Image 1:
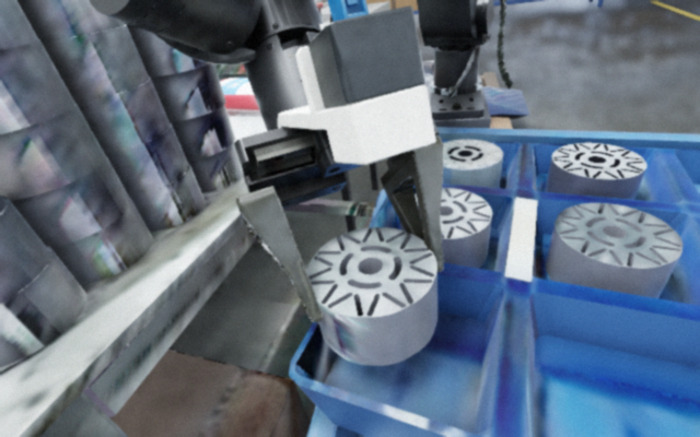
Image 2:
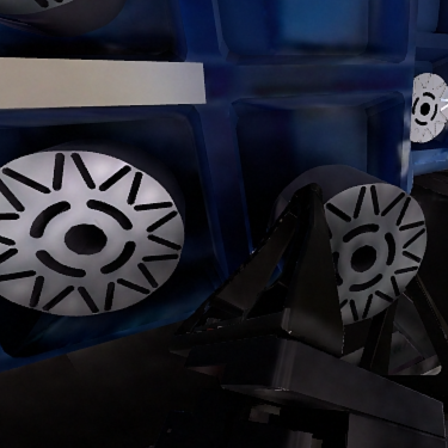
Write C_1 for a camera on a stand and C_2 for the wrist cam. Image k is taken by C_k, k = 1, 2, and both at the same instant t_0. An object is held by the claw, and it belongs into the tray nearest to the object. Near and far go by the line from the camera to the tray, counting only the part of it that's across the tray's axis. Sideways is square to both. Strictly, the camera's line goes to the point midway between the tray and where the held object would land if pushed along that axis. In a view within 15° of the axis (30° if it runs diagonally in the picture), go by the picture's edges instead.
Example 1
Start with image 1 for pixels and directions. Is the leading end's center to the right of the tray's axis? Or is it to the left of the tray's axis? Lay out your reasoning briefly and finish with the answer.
Leading end at (377,313), tray at (406,326)
Gap along the axis ≈ 3.1 mm
Pushed straight in, it lands at (377,316)
Its miss has a component of 27.1 px to the left
Scale that way ≈ 1.59 px/mm
Offset = 27.1 / 1.59 = 17.0 mm
Final answer: left
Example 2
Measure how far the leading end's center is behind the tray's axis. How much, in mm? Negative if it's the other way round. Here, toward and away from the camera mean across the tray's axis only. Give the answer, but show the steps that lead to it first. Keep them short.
Image 1: leading end at (377,313), tray at (406,326)
Image 2: leading end at (329,226), tray at (329,193)
Let g be the gap along the axis, d the offset away from image 1's camera, and s the offset to the right in image 1
s ≈ -17.0 mm
In image 1 it looks 8.6 mm out along the axis: 0.62 g + 0.79 d + 0.05 s = 8.6
In image 2 it looks 10.5 mm out along the axis: 0.49 g - 0.42 d - 0.76 s = 10.5
Solving: g = 3.2 mm, d = 9.5 mm
Final answer: 9.5
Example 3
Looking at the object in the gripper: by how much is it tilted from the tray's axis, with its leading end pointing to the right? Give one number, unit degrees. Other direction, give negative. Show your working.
Leading end at (377,313)
30 mm back along its center line: (372,279)
If it were straight, that would be at (373,279)
The difference has a component of 0.9 px to the left
At about 1.69 px/mm, that's 0.9 / 1.69 = 0.5 mm
Its tail end leans asin(0.5 / 30) = 1° that way, so its leading end points to the right
Final answer: 1
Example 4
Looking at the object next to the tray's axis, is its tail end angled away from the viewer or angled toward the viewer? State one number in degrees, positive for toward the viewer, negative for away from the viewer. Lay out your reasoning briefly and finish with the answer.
Leading end at (377,313)
30 mm back along its center line: (372,279)
If it were straight, that would be at (373,279)
The difference has a component of 0.2 px away from the viewer
At about 1.21 px/mm, that's 0.2 / 1.21 = 0.2 mm
Its tail end leans asin(0.2 / 30) = 0° that way
Final answer: 0
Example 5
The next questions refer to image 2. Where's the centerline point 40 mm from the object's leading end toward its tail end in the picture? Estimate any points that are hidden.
(363,258)
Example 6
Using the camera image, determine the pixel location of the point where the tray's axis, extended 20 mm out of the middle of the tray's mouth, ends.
(345,203)
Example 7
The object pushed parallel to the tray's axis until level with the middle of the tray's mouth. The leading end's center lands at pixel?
(326,224)
